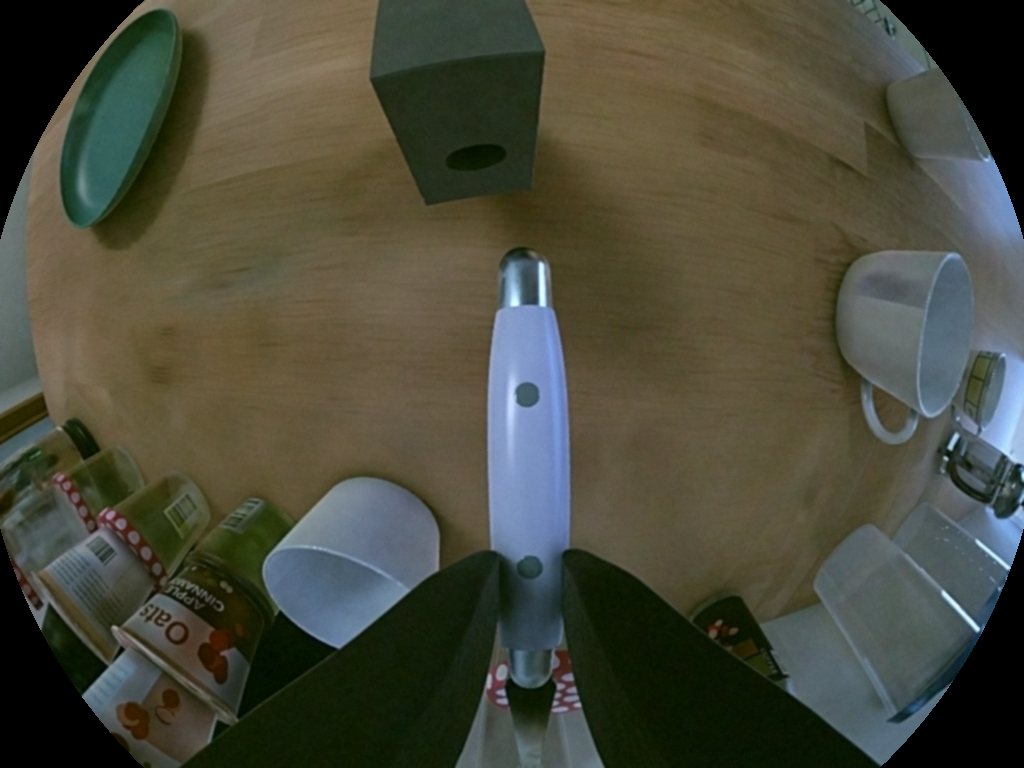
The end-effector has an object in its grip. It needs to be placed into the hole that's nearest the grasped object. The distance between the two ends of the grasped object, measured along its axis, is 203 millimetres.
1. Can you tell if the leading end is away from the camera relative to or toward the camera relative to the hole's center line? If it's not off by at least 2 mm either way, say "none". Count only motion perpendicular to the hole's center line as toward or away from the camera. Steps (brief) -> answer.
Leading end at [523, 249], hole at [475, 158]
Gap along the axis ≈ 34.2 mm
Pushed straight in, it lands at [503, 144]
Its miss has a component of 9.1 px toward the camera
Scale that way ≈ 2.01 px/mm
Offset = 9.1 / 2.01 = 4.5 mm
Answer: toward
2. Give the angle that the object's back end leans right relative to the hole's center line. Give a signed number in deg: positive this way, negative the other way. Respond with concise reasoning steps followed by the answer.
Leading end at [523, 249]
50 mm back along its center line: [528, 456]
If it were straight, that would be at [556, 451]
The difference has a component of 28.5 px left
At about 4.47 px/mm, that's 28.5 / 4.47 = 6.4 mm
Its back end leans asin(6.4 / 50) = 7° that way, so its leading end points right
Answer: -7
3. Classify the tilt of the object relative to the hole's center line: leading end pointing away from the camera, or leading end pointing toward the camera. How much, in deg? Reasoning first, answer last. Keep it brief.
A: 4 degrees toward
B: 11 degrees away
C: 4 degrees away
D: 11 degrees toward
If it were straight, the object would be seen about 68° from end-on
It's seen about 57° from end-on
Its back end leans 68 - 57 = 11° toward the camera, so its leading end points away from the camera
Answer: B
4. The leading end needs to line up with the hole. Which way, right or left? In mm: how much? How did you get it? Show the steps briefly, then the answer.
Leading end at [523, 249], hole at [475, 158]
Gap along the axis ≈ 34.2 mm
Pushed straight in, it lands at [503, 144]
Its miss has a component of 29.4 px right
Scale that way ≈ 3.5 px/mm
Offset = 29.4 / 3.5 = 8.4 mm
Answer: left, 8.4 mm
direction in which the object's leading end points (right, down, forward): [-0.01, -0.98, 0.21]
